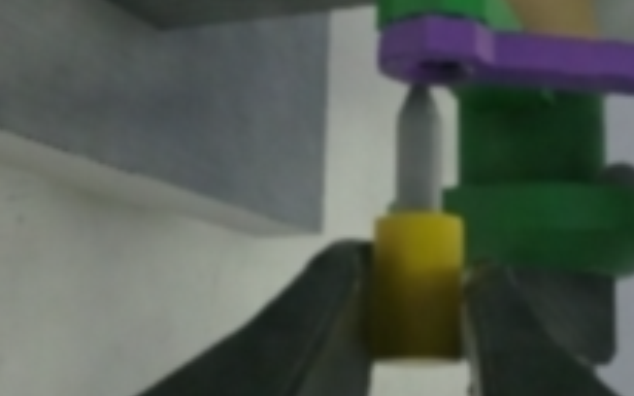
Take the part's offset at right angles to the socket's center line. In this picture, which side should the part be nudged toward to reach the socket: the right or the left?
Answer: It should be nudged toward the right.
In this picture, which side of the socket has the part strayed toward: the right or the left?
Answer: It has strayed toward the left.
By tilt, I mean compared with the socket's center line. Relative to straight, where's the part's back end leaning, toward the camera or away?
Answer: It's leaning toward the camera.
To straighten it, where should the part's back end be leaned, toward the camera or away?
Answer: It should be leaned away from the camera.
